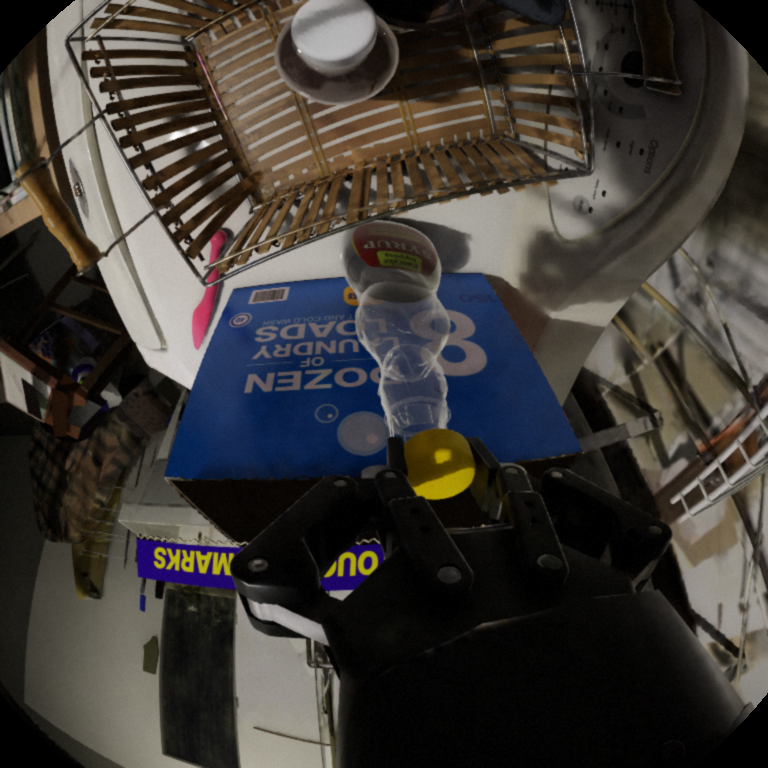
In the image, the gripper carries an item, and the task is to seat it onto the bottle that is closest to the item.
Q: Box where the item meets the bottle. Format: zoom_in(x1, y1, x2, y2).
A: zoom_in(360, 380, 500, 520)
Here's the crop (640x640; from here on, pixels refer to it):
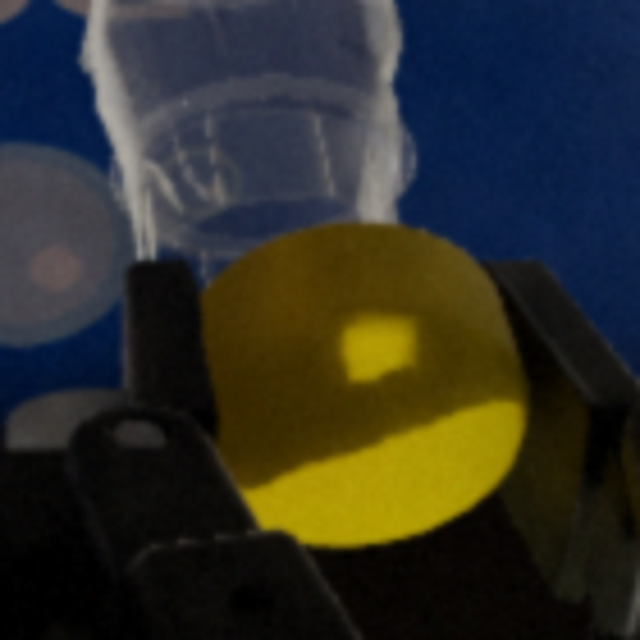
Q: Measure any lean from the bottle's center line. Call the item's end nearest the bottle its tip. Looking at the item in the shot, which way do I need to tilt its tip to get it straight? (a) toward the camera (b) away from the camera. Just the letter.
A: a
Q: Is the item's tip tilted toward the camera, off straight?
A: No.
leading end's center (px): (343, 343)
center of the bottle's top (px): (270, 269)
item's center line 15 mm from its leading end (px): (364, 445)
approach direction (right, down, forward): [-0.08, -0.73, 0.68]
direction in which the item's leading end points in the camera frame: [-0.03, -0.53, 0.85]
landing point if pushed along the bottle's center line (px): (327, 259)
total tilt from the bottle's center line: 15°
